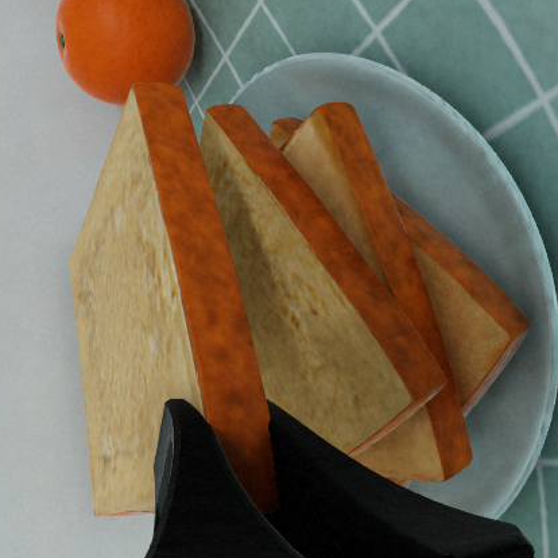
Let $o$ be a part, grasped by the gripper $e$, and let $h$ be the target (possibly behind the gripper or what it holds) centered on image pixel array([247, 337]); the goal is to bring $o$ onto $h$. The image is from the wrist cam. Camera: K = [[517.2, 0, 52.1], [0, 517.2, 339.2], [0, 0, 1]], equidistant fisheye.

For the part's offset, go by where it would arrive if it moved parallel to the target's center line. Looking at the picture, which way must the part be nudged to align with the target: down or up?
Down
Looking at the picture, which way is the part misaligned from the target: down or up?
Up
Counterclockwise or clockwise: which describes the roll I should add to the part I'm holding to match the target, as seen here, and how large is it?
Counterclockwise, 15°.
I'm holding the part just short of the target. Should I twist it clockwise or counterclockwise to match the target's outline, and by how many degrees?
Counterclockwise, 15 degrees.
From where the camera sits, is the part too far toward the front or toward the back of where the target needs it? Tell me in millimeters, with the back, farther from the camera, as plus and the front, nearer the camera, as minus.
-6.4 mm
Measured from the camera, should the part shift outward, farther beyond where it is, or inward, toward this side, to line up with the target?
Outward
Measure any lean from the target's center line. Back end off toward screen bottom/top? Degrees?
Toward screen top, 14°
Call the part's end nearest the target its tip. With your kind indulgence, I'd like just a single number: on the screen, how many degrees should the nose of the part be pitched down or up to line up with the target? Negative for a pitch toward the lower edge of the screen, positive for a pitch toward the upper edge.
+14°
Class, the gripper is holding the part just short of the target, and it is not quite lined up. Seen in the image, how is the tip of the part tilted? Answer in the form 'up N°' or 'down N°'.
down 14°
